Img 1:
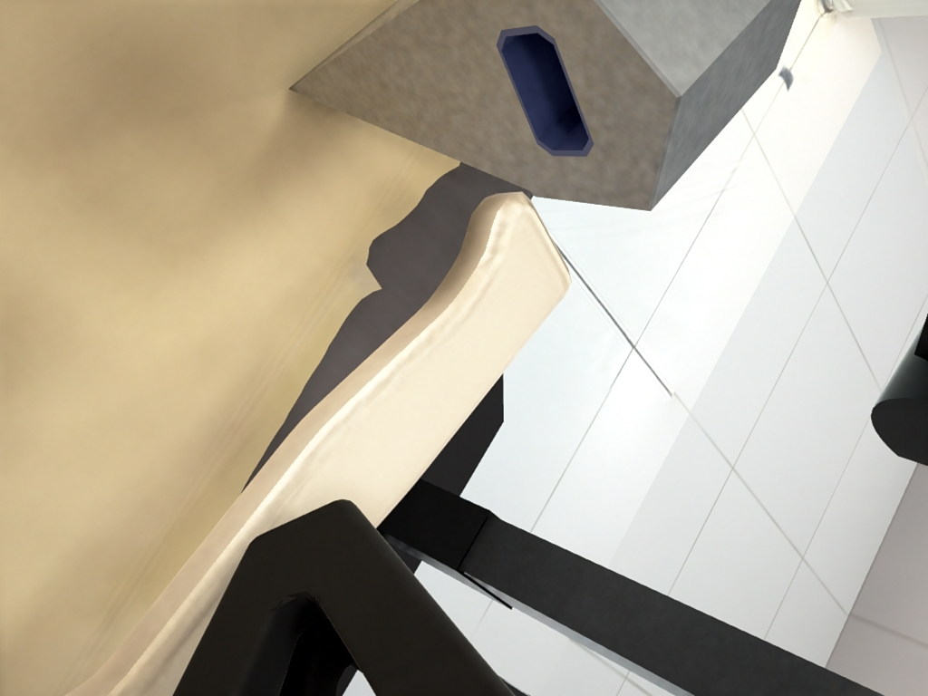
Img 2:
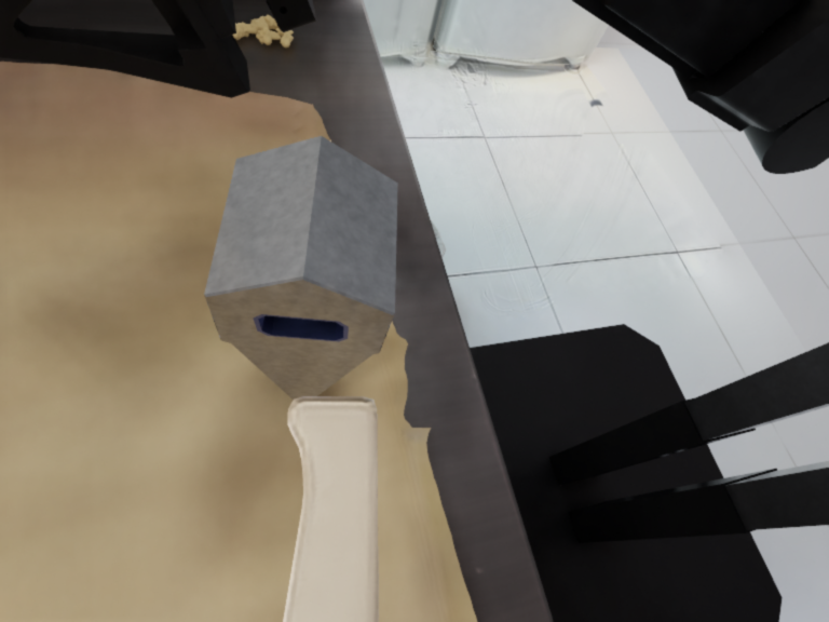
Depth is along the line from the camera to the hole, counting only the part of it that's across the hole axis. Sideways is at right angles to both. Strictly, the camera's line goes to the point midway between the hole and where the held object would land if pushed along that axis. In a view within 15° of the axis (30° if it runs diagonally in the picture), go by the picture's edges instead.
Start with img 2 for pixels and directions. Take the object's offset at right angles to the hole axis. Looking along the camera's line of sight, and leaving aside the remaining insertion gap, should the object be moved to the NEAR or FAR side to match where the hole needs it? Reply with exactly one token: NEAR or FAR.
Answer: FAR
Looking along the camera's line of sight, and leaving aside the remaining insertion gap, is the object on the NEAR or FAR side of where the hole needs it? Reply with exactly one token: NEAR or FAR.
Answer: NEAR
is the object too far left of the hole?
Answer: no
